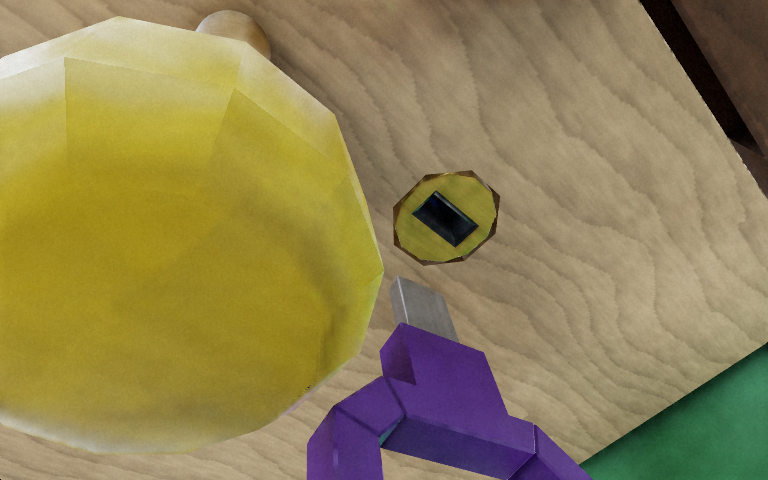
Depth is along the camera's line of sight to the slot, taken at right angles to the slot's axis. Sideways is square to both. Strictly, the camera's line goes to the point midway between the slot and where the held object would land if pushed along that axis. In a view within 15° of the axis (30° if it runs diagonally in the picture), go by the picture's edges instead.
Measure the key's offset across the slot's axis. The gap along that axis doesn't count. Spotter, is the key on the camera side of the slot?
No
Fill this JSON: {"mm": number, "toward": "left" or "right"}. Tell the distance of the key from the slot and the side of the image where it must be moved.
{"mm": 9.1, "toward": "right"}
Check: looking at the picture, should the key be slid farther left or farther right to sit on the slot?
Farther right
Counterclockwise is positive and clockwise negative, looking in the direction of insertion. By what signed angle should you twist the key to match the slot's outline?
-15°
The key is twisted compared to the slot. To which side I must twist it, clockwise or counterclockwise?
Clockwise
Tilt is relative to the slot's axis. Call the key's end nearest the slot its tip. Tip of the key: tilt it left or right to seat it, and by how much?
Left by 2°
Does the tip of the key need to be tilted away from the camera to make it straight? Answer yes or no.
no
